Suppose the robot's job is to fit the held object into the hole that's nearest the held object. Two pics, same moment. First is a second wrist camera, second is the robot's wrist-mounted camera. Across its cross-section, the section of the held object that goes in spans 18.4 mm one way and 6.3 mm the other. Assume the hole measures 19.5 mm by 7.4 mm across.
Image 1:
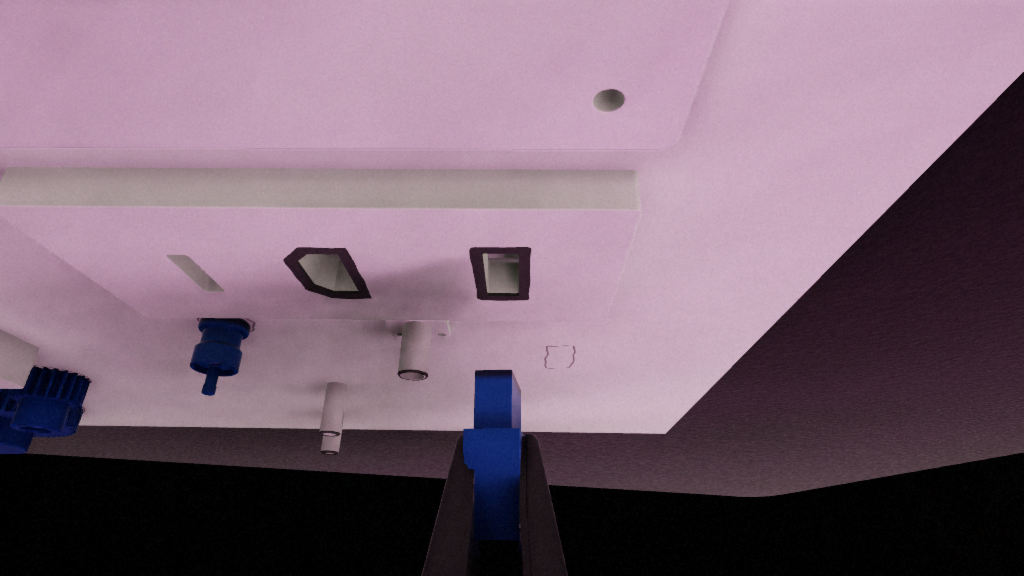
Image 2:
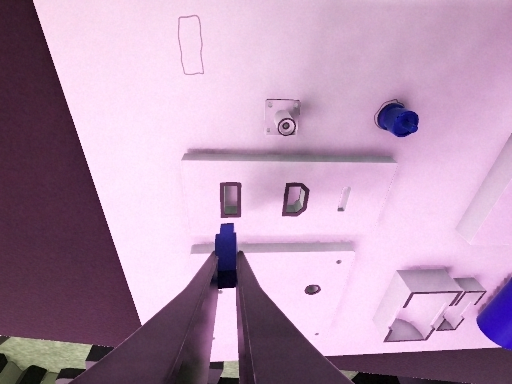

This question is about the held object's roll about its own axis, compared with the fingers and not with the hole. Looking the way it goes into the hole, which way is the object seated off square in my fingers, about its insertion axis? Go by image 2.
Counterclockwise
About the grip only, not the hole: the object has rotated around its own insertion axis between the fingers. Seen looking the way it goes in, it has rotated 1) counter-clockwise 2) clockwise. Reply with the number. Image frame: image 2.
1
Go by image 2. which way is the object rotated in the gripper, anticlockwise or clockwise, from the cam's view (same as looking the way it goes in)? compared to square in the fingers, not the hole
anticlockwise
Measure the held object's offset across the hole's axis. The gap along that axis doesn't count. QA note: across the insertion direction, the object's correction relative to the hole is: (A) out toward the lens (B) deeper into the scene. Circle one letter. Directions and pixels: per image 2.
A
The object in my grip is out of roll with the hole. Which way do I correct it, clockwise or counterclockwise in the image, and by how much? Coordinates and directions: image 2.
Clockwise, by 5°.
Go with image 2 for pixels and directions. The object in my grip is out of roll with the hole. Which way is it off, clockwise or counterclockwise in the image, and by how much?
Counterclockwise, by 5°.
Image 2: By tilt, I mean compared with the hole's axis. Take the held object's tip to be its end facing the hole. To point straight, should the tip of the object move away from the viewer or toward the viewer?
toward
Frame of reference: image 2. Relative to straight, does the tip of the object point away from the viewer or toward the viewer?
away
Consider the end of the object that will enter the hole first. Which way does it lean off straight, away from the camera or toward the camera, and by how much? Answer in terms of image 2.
Away from the camera, 5°
